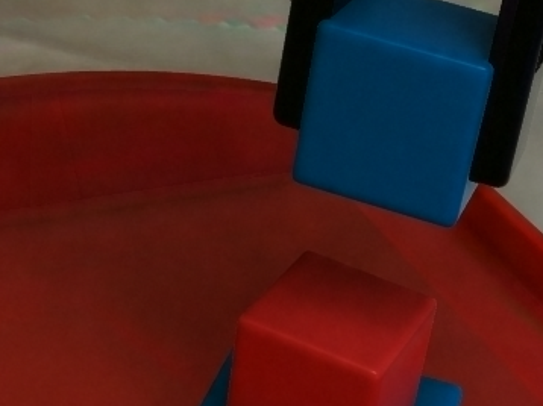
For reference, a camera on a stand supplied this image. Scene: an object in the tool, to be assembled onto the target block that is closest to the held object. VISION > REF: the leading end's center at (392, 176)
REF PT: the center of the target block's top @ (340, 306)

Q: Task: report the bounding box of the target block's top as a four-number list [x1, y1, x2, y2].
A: [234, 245, 440, 375]
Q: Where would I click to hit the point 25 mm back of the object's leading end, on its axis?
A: (420, 43)
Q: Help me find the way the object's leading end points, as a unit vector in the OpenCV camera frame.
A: [-0.19, 0.87, 0.46]
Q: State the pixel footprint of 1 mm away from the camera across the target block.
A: 3.1
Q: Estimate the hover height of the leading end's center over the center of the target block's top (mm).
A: 28.9 mm
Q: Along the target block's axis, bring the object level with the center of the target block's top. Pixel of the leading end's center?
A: (367, 308)
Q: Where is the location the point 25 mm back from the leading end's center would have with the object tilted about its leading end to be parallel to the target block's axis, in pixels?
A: (416, 48)
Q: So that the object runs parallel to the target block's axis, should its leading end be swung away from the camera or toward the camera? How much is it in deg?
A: away, 5°
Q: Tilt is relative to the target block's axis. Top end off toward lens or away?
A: away
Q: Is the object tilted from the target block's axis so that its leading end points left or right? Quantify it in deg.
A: left, 1°
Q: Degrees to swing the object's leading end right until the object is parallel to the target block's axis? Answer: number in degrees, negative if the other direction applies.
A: 1
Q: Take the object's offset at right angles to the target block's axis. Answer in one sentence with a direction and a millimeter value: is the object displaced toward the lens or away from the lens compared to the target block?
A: It is displaced 1.0 mm away from the lens.
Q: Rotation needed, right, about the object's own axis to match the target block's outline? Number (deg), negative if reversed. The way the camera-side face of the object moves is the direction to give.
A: -7
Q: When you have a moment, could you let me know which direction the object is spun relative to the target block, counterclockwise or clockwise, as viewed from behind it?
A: Counterclockwise
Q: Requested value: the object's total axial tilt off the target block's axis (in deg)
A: 5°
